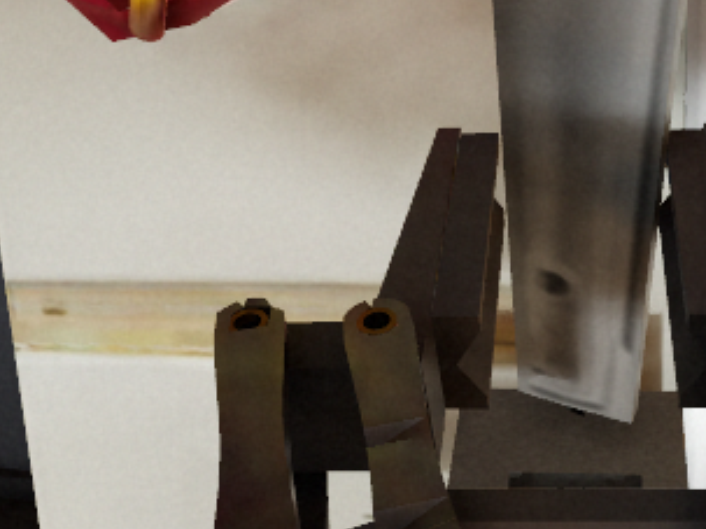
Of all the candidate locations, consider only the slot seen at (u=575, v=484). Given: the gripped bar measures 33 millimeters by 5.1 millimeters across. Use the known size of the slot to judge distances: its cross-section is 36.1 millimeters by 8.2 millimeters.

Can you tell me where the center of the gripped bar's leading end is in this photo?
(576, 400)

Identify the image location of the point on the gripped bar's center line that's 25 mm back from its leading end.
(577, 343)

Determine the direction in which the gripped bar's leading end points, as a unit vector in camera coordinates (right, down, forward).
[0.03, 0.58, 0.82]

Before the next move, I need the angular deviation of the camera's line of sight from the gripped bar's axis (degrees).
35.1

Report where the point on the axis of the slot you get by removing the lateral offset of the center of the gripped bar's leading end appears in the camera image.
(574, 452)

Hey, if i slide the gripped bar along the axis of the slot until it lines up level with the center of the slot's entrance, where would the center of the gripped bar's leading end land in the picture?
(576, 432)

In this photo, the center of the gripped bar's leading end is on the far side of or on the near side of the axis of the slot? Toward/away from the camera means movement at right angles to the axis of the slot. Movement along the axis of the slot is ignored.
Far side

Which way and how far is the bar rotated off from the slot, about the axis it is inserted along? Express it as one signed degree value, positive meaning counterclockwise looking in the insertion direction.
-17.2°

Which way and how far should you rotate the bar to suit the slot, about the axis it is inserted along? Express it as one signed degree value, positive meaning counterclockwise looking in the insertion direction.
+17.2°

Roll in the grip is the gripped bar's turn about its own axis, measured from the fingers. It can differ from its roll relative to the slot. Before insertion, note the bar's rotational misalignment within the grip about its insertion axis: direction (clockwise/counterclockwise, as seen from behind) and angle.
Clockwise, 18.9°

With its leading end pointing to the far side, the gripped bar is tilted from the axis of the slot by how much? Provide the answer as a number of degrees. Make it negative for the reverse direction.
9.1

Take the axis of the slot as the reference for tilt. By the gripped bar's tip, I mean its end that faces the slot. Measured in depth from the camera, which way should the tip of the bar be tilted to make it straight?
Toward the camera
